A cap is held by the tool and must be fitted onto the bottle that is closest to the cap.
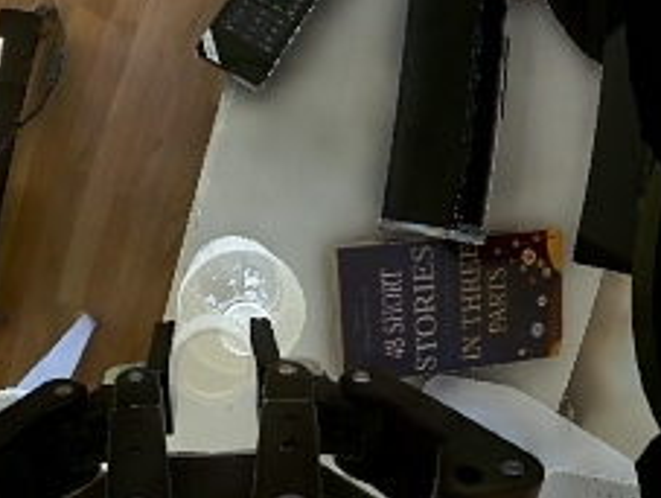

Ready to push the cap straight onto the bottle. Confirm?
Not yet. Swing the cap's tail end 4.4° toward the top of the picture, pivoting on its leading end. Move the cap 13.9 mm right and 3.0 mm toward the bottom of the picture. Then guide it straight on.
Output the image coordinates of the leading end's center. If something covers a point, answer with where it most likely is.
[213, 354]
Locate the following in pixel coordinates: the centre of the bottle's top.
[246, 330]
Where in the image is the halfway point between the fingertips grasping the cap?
[212, 347]
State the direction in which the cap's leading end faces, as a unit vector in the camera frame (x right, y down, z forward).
[0.00, -0.26, 0.97]
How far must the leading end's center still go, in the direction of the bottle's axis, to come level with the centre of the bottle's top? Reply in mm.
Can't tell exactly from nearly end-on: about 31 to 55 mm. A side view would help.
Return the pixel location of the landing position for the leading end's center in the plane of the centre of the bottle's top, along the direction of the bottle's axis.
[213, 323]
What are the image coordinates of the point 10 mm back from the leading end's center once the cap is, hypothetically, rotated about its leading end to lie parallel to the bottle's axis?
[213, 362]
